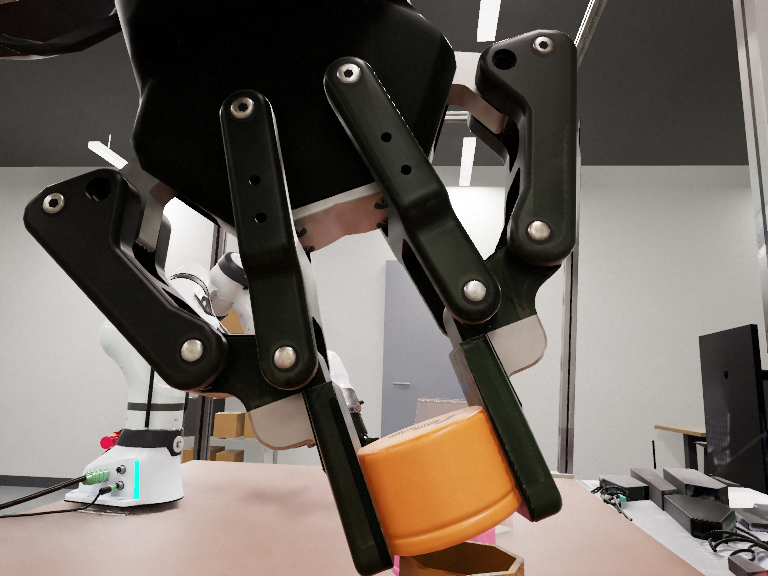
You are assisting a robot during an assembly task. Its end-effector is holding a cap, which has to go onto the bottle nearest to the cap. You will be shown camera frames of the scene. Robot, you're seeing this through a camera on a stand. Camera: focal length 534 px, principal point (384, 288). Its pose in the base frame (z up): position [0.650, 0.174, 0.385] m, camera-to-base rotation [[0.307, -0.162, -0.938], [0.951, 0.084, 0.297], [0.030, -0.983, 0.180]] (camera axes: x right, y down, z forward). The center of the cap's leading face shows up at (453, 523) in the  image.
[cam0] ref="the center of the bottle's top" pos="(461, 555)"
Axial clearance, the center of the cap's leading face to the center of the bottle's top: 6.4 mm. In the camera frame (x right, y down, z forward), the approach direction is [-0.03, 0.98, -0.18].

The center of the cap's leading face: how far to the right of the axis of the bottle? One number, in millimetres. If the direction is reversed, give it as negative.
-1.7
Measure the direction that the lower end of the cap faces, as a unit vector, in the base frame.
[0.13, 0.35, -0.93]
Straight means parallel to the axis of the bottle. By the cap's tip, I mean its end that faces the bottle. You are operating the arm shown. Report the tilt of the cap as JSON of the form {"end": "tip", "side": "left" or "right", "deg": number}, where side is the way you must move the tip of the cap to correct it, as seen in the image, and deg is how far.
{"end": "tip", "side": "left", "deg": 22}
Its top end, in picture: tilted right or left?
left
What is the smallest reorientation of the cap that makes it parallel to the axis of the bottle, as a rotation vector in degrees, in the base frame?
[-20, 7, 0]
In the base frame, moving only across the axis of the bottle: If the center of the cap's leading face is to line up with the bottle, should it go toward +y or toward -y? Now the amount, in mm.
1.8 mm +y
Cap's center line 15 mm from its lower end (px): (428, 454)
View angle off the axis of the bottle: 74 deg
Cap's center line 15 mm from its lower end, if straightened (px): (454, 450)
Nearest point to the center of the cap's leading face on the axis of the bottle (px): (461, 523)
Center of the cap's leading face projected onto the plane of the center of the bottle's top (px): (453, 556)
